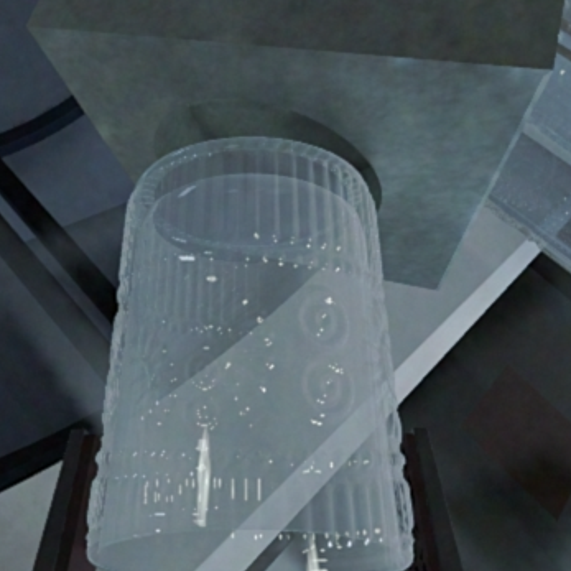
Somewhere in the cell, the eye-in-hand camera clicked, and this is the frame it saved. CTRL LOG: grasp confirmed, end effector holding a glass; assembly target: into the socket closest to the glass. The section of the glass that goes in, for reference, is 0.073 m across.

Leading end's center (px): (250, 203)
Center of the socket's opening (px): (264, 182)
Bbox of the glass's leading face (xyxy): [134, 132, 367, 249]
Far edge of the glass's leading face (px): (238, 249)
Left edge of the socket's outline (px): (153, 145)
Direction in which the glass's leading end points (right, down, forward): [0.01, -0.97, 0.26]
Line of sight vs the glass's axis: 61°
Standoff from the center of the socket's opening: 12.3 mm
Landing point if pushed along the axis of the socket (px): (261, 168)
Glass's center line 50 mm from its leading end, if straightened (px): (200, 361)
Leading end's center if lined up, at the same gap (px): (254, 216)
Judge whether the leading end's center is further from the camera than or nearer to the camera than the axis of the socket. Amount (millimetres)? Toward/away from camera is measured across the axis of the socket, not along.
Nearer, 7.3 mm
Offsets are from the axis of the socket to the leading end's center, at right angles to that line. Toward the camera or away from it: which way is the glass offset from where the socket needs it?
Toward
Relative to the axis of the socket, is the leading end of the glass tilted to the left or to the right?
Left
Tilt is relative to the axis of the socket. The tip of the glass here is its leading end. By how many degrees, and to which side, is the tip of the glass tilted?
16° to the left
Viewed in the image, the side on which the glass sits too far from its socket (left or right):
Left
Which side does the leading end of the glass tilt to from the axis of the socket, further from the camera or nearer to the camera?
Further
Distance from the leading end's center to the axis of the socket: 7.6 mm
